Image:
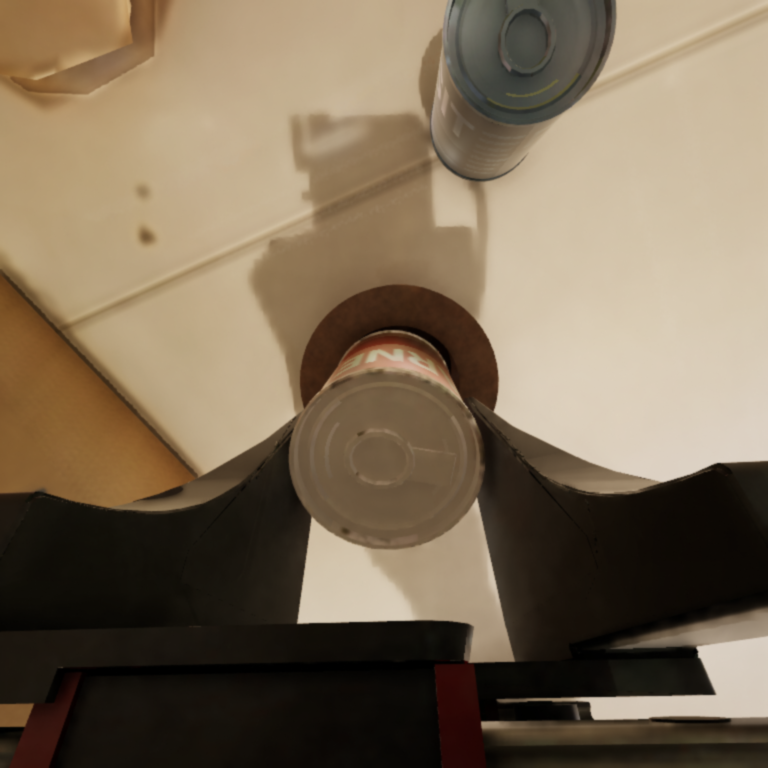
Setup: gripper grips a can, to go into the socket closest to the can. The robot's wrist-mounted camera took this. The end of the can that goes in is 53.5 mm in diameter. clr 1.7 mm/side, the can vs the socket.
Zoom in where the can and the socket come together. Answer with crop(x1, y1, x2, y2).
crop(240, 270, 450, 480)
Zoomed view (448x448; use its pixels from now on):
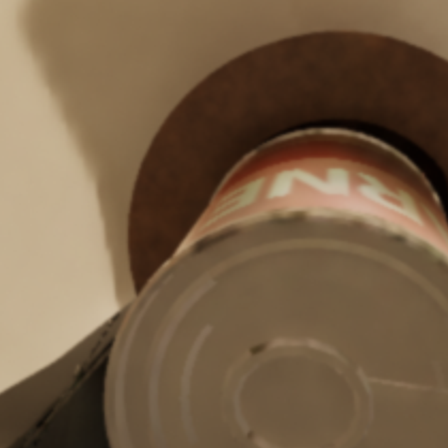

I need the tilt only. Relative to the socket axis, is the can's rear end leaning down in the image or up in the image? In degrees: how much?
0 deg

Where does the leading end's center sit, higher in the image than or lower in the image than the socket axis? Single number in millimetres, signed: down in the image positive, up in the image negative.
-0.1

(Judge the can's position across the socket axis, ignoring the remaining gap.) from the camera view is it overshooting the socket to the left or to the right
to the left

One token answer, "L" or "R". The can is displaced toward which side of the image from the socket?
L
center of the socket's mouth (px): [337, 249]
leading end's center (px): [325, 252]
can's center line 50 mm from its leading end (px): [319, 332]
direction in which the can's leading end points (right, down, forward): [0.04, -0.25, 0.97]
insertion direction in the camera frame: [0.05, -0.24, 0.97]
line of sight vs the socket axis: 14 deg

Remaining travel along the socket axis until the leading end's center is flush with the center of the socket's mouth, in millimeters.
Can't tell exactly from nearly end-on: probably 0 to 15 mm. A side view would help.
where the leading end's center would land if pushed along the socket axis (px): [325, 249]
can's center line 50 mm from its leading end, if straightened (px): [315, 330]
